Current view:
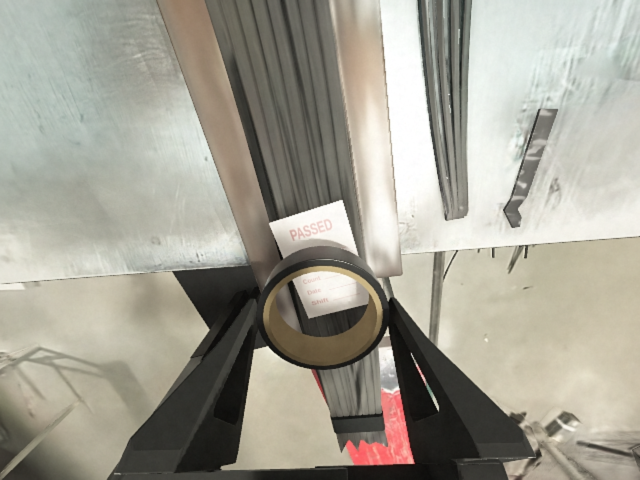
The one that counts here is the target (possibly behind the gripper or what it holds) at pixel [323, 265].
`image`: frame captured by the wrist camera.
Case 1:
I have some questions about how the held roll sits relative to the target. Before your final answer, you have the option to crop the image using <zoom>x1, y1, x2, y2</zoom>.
<zoom>160, 160, 420, 420</zoom>
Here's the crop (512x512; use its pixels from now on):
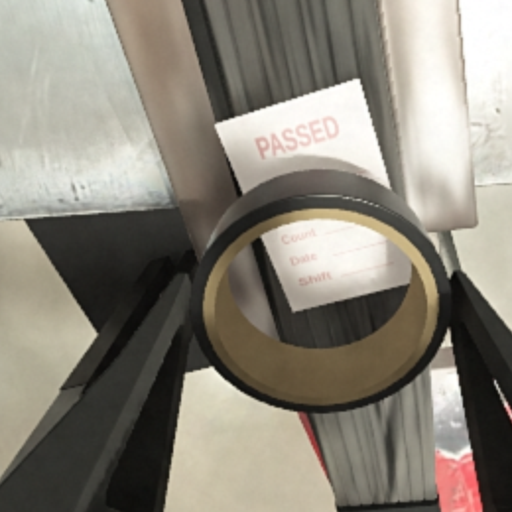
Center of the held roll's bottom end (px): [319, 274]
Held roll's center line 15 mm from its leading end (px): [320, 300]
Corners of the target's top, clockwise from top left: [213, 124], [359, 77], [418, 283], [292, 313]
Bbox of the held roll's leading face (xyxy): [206, 168, 433, 364]
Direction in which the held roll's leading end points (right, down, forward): [-0.01, -0.31, 0.95]
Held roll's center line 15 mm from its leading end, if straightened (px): [318, 301]
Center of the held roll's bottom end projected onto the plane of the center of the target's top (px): [320, 247]
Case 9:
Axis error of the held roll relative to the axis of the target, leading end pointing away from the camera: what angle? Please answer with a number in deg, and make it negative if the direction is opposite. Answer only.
2
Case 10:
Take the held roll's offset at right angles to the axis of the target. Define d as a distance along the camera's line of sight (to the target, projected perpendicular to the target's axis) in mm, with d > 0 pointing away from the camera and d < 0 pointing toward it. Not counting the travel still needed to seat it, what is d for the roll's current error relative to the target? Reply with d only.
18
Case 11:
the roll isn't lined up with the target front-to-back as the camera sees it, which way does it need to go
forward, toward the camera
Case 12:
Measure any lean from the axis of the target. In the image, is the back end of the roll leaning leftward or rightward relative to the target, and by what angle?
Rightward, 3°
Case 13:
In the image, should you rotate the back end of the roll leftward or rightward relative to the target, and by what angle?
Leftward, 3°
